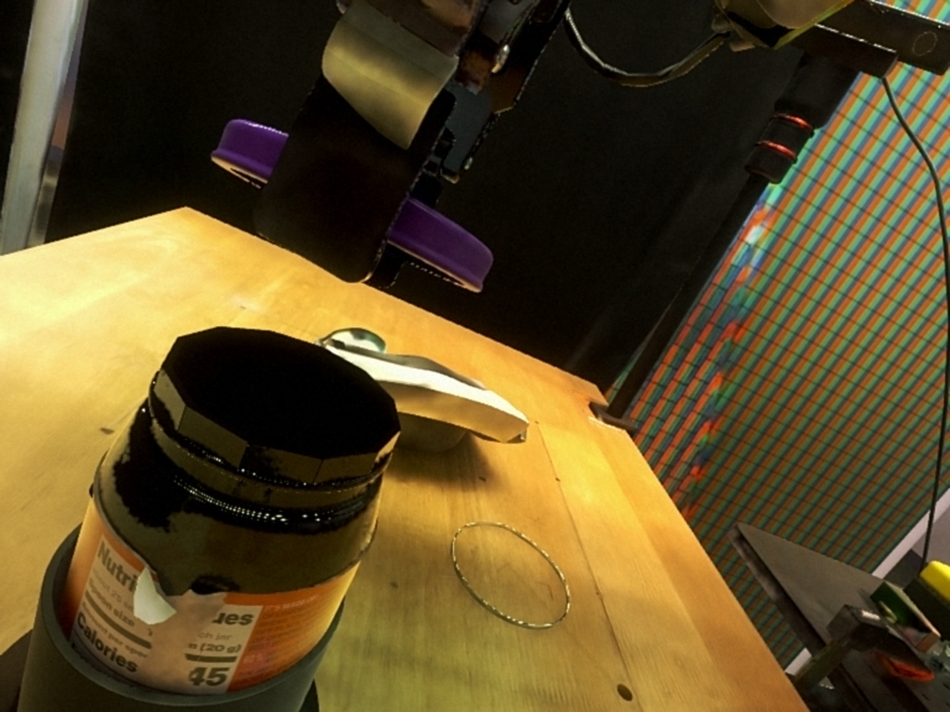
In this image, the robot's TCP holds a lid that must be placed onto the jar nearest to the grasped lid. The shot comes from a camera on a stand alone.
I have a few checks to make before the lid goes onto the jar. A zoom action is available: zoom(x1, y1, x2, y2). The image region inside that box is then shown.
zoom(10, 30, 580, 600)
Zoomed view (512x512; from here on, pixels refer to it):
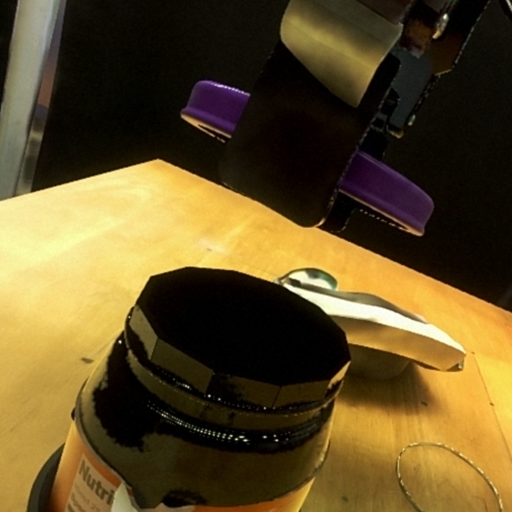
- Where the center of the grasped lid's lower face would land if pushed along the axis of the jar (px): [256, 314]
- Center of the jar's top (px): [254, 318]
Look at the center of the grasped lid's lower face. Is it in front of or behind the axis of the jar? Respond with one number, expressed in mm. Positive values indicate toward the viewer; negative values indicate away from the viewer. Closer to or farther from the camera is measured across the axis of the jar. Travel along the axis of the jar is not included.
-2.8
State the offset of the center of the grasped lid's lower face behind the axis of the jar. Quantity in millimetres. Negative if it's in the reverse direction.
2.8
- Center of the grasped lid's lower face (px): [309, 181]
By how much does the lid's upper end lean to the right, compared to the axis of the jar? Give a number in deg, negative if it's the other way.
3
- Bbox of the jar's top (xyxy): [138, 266, 351, 384]
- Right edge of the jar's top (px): [351, 352]
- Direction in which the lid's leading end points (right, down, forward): [-0.43, 0.90, 0.07]
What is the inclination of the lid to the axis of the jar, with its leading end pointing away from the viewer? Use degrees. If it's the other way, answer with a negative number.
-13
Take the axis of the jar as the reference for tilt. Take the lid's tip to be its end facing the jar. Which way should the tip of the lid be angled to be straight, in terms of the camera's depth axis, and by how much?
Away from the camera, 13°
